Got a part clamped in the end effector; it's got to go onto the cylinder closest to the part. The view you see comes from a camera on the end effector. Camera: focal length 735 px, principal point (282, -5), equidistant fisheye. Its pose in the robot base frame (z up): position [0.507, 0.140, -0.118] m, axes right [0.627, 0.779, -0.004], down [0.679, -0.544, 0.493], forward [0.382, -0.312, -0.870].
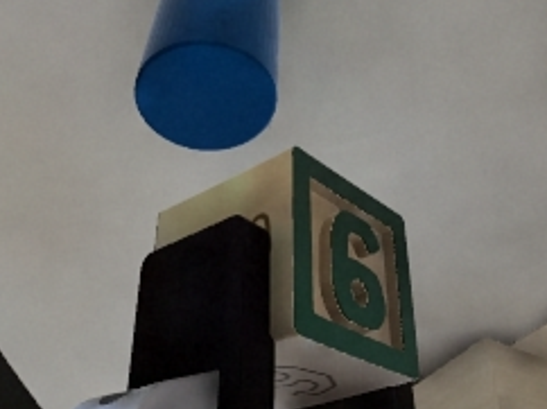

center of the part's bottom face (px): (282, 215)
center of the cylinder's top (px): (204, 101)
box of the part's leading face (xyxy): [158, 142, 404, 270]
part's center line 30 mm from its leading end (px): (282, 381)
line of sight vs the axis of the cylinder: 38 degrees
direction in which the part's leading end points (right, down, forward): [0.00, -0.67, 0.74]
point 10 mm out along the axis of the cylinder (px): (200, 133)
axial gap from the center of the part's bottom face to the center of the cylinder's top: 30 mm
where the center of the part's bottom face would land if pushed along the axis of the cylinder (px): (283, 108)
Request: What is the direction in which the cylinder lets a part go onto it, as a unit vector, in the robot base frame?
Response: [0.00, 0.00, -1.00]
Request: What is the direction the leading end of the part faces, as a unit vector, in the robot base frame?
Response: [-0.17, 0.13, -0.98]
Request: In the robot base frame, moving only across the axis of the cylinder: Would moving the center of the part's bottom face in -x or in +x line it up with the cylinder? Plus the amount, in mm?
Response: -x, 11 mm
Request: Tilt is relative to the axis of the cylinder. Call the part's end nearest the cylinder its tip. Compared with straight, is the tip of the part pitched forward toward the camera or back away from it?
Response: The tip is pitched forward toward the camera.
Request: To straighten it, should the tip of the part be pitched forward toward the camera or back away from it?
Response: The tip should be pitched back away from the camera.
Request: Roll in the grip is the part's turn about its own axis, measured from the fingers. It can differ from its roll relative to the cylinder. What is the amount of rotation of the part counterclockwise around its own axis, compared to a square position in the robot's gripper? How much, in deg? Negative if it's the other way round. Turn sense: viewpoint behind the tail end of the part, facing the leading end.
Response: 0
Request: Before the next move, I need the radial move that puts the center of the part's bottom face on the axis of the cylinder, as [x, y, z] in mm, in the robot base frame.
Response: [-11.2, -11.2, 0.0]
